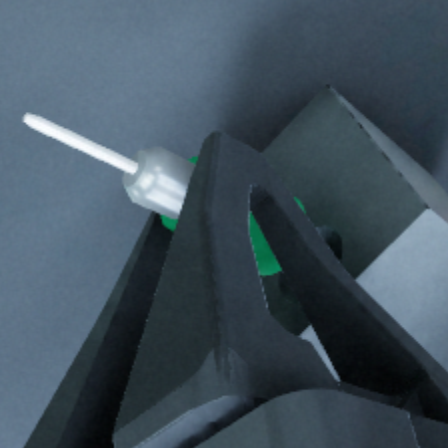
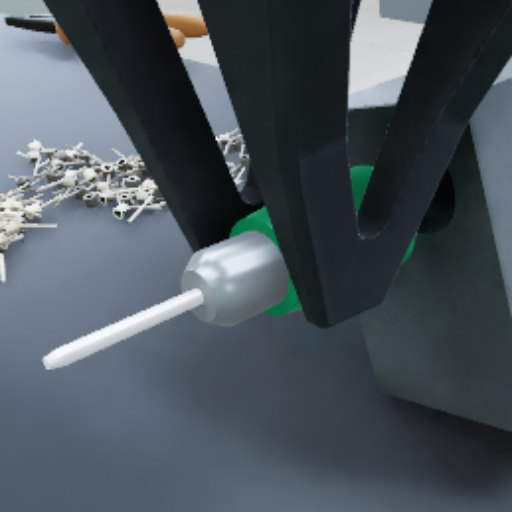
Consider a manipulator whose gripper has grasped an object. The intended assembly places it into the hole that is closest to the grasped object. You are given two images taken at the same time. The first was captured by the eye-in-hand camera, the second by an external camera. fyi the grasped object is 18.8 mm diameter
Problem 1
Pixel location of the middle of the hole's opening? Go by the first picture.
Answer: [309, 264]
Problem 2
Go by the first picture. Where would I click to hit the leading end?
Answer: [280, 237]
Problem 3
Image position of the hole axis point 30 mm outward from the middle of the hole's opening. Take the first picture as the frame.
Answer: [214, 200]
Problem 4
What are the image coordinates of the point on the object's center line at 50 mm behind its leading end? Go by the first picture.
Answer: [84, 145]
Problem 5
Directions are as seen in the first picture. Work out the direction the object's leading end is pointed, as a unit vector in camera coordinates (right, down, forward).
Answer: [0.71, 0.41, 0.58]
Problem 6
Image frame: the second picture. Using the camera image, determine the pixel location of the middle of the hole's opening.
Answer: [414, 184]
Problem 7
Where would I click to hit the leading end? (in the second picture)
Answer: [379, 215]
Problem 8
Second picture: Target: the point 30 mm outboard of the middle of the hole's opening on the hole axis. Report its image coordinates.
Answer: [283, 246]
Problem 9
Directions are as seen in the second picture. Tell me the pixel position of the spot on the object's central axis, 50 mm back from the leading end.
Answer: [131, 326]
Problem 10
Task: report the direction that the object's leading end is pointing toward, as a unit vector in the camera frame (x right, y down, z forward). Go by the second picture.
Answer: [0.64, -0.35, 0.68]
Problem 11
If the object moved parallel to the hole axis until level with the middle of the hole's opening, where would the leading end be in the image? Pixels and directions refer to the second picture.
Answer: [416, 197]
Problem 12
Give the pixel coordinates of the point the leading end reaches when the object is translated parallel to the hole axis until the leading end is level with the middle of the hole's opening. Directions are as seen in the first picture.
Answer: [308, 255]
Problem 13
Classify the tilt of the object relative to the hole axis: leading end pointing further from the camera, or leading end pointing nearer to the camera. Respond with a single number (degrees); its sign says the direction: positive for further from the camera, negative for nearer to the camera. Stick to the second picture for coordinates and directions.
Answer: 7
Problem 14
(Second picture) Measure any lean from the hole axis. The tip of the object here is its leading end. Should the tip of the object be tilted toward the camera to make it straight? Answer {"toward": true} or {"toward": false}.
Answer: {"toward": true}
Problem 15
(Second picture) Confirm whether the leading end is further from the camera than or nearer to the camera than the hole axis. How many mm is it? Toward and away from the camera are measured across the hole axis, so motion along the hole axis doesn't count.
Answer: Further, 1.3 mm
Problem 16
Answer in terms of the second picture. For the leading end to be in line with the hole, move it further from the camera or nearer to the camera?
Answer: Nearer
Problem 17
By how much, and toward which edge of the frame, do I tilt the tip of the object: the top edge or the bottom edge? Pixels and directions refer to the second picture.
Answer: 2° toward the top edge
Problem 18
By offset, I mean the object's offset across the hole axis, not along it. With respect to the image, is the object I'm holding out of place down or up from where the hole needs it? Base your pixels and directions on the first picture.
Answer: up
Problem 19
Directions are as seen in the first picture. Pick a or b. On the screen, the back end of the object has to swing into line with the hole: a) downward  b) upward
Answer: b
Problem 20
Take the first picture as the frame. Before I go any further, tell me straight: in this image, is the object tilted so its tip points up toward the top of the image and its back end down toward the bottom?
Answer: Yes
